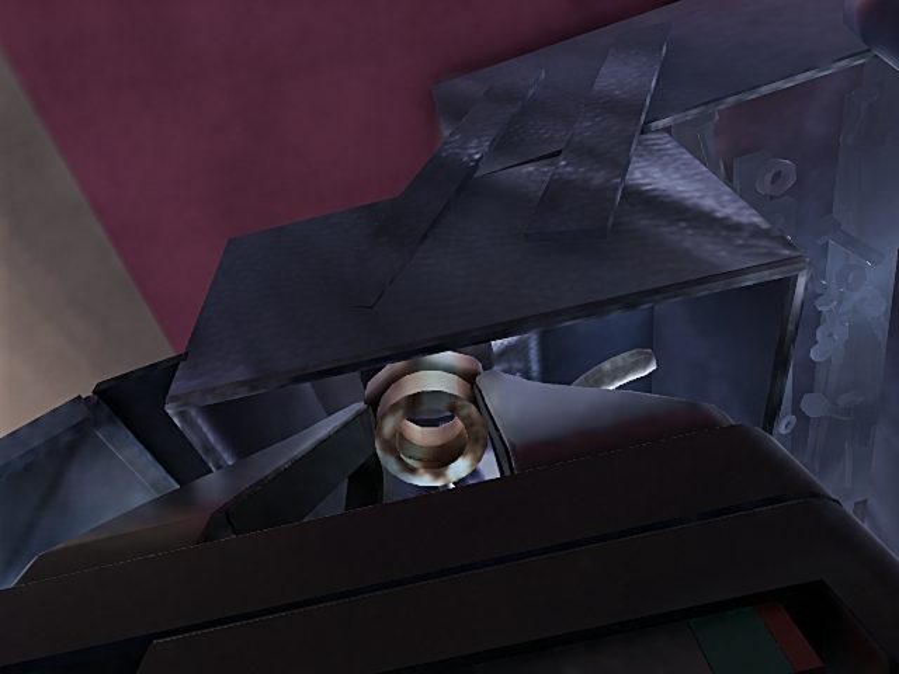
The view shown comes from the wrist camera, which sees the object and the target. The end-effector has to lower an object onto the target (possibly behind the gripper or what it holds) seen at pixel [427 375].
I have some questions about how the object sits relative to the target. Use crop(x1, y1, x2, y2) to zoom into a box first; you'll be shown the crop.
crop(320, 290, 540, 510)
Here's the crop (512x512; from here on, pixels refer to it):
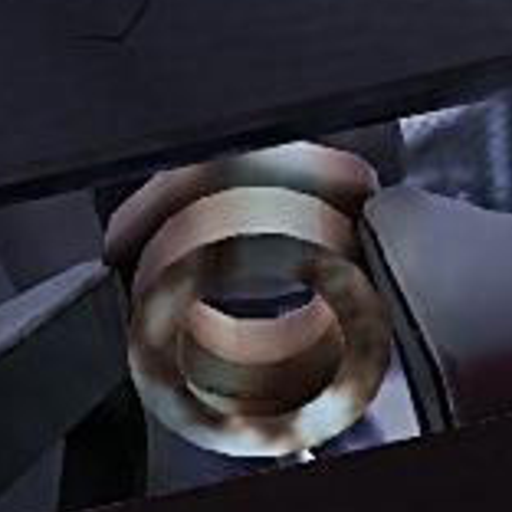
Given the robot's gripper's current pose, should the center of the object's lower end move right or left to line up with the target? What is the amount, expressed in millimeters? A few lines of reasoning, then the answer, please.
Leading end at [256, 252], target at [251, 198]
Gap along the axis ≈ 7.1 mm
Pushed straight on, it lands at [250, 201]
Its miss has a component of 0.9 px left
Scale that way ≈ 10.31 px/mm
Offset = 0.9 / 10.31 = 0.1 mm
So: Right, 0.1 mm
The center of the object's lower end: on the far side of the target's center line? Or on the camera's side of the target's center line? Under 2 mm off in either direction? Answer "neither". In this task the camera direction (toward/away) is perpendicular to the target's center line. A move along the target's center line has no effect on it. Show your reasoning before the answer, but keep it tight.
Leading end at [256, 252], target at [251, 198]
Gap along the axis ≈ 7.1 mm
Pushed straight on, it lands at [250, 201]
Its miss has a component of 3.1 px away from the camera
Scale that way ≈ 7.66 px/mm
Offset = 3.1 / 7.66 = 0.4 mm
So: neither
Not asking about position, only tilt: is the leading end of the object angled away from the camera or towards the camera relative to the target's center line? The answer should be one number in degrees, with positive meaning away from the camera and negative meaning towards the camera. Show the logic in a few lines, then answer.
If it were straight, the object would be seen about 44° from end-on
It's seen about 30° from end-on
Its rear end leans 44 - 30 = 14° towards the camera, so its leading end points away from the camera
So: 14
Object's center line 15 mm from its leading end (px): [259, 342]
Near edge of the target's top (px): [237, 73]
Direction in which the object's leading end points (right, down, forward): [-0.05, -0.40, 0.91]
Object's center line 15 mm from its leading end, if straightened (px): [270, 375]
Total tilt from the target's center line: 15°
